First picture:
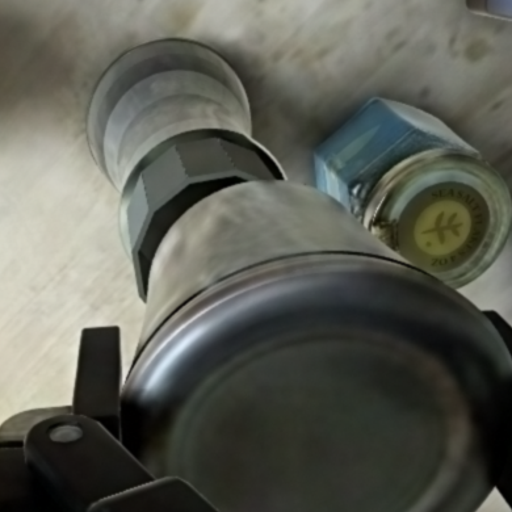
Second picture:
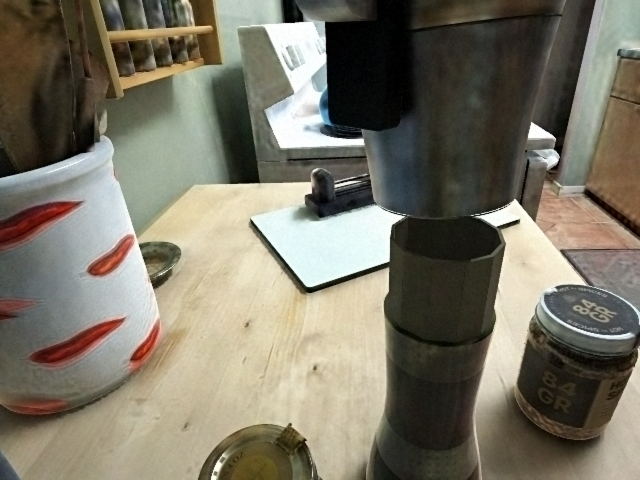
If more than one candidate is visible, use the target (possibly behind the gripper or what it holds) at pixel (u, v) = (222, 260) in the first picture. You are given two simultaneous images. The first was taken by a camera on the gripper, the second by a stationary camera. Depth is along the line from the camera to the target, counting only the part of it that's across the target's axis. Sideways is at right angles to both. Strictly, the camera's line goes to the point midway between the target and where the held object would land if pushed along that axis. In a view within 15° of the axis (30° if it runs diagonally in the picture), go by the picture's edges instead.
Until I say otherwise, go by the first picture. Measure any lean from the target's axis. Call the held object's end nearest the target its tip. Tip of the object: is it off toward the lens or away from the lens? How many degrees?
Toward the lens, 4.5°
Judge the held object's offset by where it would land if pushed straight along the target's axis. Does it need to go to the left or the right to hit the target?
left
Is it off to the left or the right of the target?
right
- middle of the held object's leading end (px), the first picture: (259, 285)
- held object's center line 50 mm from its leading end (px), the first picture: (303, 415)
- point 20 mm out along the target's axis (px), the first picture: (234, 290)
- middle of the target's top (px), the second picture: (445, 233)
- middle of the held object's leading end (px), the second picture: (441, 194)
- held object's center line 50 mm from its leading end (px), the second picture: (443, 39)
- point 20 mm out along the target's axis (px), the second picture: (450, 185)
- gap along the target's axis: 18.2 mm
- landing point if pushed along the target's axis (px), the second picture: (437, 239)
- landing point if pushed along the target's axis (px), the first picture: (246, 257)
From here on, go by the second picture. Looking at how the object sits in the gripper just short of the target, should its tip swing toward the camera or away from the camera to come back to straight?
Its tip should swing 3.7° away from the camera.
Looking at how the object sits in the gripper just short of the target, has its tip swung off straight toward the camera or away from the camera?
Its tip has swung 3.7° toward the camera.
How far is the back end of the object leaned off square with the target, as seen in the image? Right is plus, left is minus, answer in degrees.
-4.0°
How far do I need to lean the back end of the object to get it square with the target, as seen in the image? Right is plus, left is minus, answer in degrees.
4.0°
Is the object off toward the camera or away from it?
toward
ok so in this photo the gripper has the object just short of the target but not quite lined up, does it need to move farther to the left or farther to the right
farther to the right
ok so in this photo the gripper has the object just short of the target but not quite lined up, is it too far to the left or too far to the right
too far to the left
